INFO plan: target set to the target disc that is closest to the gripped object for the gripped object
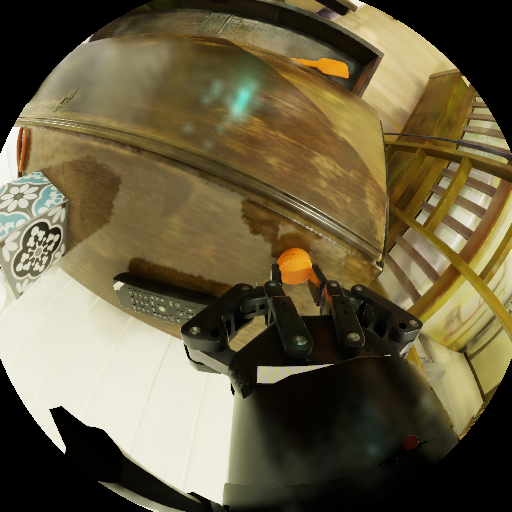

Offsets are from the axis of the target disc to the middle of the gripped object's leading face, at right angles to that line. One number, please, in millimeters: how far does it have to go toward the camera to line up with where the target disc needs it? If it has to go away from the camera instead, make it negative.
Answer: -4 mm

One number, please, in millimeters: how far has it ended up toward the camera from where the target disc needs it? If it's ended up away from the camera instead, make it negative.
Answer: +4 mm

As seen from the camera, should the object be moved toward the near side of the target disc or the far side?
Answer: far

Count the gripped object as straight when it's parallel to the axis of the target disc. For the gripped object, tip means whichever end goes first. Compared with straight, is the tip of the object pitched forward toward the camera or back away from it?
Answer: The tip is pitched forward toward the camera.
